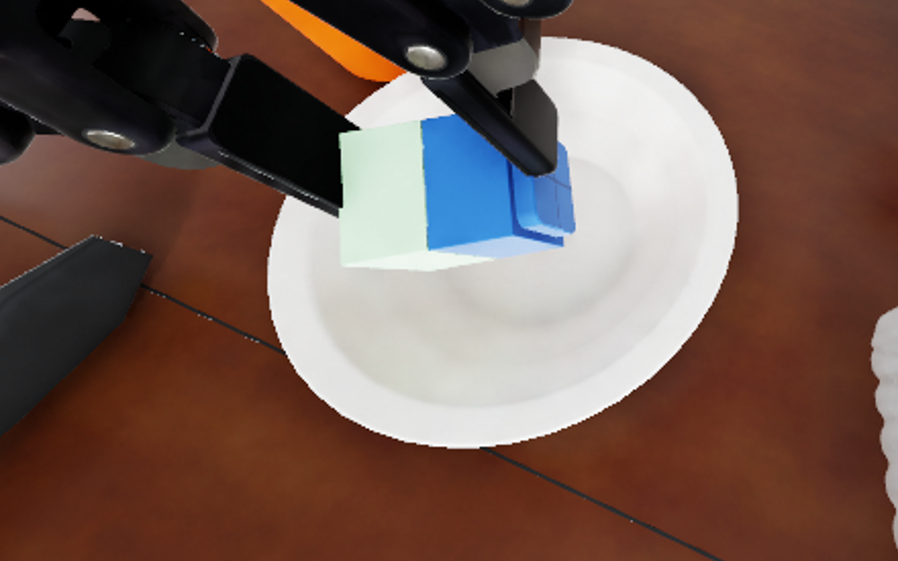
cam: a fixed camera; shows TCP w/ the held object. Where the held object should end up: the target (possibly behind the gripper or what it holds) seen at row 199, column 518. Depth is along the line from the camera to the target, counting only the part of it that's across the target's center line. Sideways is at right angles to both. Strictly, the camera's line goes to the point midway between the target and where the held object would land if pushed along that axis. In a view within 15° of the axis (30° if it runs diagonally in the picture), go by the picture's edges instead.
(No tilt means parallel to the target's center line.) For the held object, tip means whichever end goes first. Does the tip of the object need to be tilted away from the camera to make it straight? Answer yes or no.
no
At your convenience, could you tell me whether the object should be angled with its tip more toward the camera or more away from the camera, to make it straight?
Toward
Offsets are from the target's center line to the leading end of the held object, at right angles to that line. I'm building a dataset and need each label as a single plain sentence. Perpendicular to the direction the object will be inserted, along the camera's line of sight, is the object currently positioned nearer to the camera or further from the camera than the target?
It is positioned nearer to the camera.
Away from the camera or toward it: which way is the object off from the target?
toward
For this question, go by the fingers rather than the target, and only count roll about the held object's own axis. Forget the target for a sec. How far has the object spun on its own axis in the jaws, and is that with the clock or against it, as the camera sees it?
2 degrees with the clock
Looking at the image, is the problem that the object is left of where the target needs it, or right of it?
It's left of it.
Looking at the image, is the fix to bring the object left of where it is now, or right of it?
The fix is to bring it right.
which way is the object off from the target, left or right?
left
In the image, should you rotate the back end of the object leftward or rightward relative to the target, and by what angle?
Rightward, 15°
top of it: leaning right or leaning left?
left
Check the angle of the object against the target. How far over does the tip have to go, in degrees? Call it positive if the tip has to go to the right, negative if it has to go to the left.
-15°
